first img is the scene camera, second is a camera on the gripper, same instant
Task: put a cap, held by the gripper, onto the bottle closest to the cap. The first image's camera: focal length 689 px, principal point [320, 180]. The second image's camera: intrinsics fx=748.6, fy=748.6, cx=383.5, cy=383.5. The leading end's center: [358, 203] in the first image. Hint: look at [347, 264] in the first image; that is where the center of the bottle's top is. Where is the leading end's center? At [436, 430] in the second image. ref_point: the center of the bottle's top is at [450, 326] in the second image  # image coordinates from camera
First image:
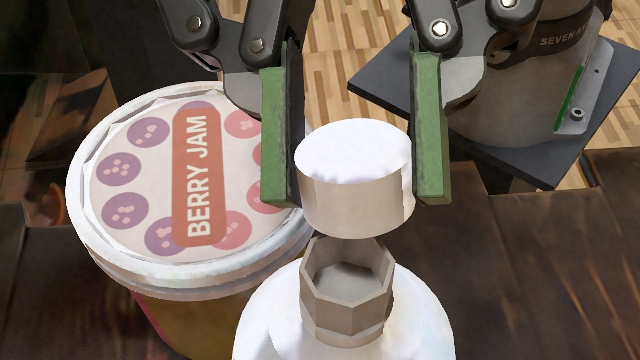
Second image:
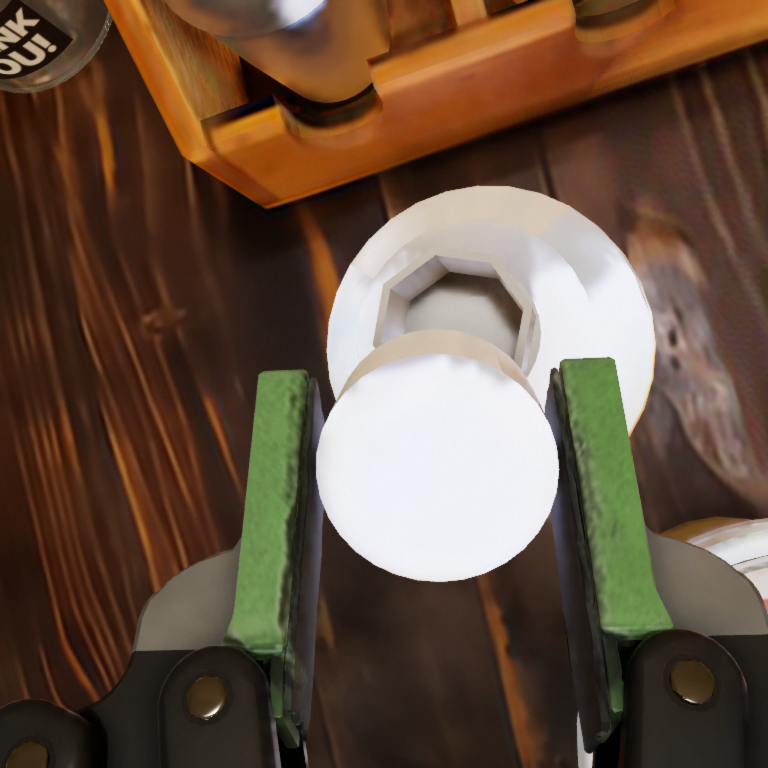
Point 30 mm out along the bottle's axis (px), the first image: [350, 199]
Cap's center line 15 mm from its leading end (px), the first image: [354, 160]
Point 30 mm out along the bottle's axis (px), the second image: [416, 304]
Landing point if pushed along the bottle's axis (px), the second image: [443, 429]
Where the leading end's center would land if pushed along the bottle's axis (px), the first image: [358, 216]

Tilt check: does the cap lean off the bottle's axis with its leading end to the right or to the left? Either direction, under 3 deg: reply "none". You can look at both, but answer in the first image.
Right

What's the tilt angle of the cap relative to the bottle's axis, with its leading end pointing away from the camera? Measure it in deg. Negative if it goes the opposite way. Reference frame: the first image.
-16

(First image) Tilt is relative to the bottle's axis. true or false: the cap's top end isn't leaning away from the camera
false

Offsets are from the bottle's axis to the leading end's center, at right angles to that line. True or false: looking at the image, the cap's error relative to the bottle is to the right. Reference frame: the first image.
True

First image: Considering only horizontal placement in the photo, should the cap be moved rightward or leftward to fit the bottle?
It should be moved leftward.

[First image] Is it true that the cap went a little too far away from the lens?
Yes

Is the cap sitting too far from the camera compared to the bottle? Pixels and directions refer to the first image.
Yes

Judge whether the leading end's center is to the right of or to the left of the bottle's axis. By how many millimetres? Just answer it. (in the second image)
1.3 mm left

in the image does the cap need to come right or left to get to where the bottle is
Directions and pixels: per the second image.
right
